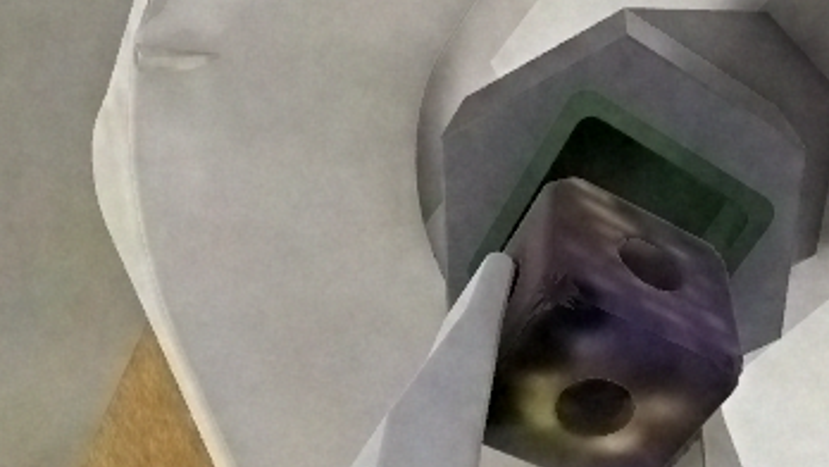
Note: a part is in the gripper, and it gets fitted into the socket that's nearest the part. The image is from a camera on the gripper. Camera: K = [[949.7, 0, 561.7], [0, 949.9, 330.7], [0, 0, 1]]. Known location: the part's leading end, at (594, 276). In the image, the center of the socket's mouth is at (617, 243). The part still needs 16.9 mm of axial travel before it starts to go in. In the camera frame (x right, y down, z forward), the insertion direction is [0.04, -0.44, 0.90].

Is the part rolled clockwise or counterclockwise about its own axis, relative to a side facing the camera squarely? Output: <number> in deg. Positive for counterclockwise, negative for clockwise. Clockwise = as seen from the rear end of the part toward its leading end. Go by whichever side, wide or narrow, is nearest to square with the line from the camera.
-31
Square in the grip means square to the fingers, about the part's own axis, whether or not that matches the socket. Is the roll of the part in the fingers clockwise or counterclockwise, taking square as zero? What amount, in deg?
1° counterclockwise
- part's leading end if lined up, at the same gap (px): (618, 277)
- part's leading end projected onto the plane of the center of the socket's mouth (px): (595, 242)
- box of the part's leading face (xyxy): [469, 162, 726, 372]
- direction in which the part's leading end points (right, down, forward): [0.02, -0.63, 0.78]
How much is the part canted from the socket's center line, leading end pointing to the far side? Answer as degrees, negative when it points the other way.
-13
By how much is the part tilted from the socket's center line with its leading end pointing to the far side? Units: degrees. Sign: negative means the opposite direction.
-13
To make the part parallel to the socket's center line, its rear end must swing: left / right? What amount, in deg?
1° left
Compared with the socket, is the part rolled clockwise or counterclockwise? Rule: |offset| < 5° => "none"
none
